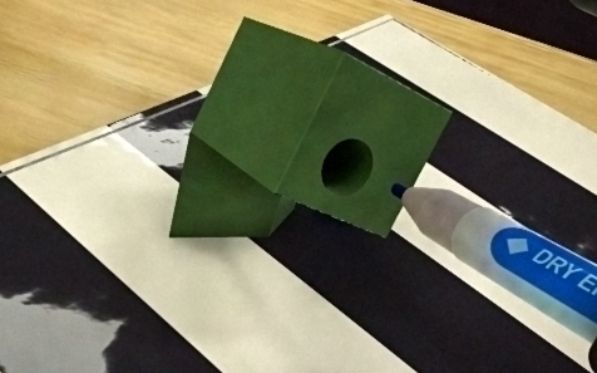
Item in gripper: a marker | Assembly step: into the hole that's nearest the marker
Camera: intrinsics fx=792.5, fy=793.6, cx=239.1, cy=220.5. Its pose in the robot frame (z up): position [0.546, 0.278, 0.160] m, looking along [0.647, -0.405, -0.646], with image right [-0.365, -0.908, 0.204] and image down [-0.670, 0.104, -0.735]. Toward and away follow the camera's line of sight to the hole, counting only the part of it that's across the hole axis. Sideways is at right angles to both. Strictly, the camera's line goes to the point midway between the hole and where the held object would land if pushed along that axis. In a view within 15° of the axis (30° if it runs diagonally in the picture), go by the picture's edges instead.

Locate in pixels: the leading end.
(394, 187)
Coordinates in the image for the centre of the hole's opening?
(347, 167)
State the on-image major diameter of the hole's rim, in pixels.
61 px
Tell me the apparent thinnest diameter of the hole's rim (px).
48 px
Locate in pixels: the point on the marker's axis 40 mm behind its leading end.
(560, 283)
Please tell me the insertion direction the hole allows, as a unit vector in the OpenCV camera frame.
[-0.41, -0.36, 0.84]
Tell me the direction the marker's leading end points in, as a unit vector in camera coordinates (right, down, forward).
[-0.42, -0.37, 0.83]
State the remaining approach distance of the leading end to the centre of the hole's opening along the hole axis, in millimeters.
4.1 mm
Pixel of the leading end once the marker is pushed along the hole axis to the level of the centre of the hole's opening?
(381, 180)
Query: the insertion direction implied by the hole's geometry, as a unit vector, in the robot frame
[0.93, 0.00, -0.36]
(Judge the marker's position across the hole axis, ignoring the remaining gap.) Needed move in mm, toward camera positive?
8.4 mm
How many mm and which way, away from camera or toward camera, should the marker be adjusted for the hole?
8.4 mm toward the camera.
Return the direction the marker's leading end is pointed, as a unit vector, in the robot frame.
[0.94, 0.01, -0.35]
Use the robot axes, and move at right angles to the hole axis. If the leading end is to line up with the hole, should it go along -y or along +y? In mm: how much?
+y, 7.9 mm
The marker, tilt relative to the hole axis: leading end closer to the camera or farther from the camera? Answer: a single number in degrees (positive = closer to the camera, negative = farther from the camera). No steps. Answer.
+1
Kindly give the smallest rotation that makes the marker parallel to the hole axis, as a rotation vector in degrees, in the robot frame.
[0, 1, -1]
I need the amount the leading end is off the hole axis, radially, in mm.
8.5 mm
